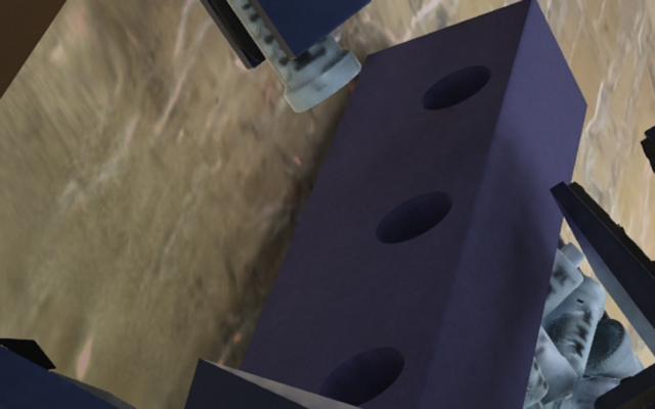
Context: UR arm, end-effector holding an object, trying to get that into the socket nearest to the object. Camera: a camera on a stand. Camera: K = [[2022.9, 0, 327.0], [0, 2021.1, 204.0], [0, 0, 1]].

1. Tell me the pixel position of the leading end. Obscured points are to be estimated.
[329, 90]
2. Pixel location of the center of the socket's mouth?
[413, 217]
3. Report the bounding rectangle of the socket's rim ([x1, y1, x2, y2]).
[375, 191, 452, 243]
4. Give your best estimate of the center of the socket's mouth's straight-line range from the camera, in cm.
44.5 cm
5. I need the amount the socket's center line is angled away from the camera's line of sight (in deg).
64°
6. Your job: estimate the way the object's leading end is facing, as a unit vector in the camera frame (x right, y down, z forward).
[0.56, 0.80, 0.18]
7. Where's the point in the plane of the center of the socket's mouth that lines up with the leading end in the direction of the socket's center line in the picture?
[395, 211]
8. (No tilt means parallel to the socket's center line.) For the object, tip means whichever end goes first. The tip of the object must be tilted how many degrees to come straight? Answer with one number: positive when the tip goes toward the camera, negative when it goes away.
-13°
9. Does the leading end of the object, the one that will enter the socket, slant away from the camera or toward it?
toward
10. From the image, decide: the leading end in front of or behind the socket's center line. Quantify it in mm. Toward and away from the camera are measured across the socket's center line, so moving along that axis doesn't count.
behind, 7.1 mm
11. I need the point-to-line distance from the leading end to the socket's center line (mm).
7.7 mm
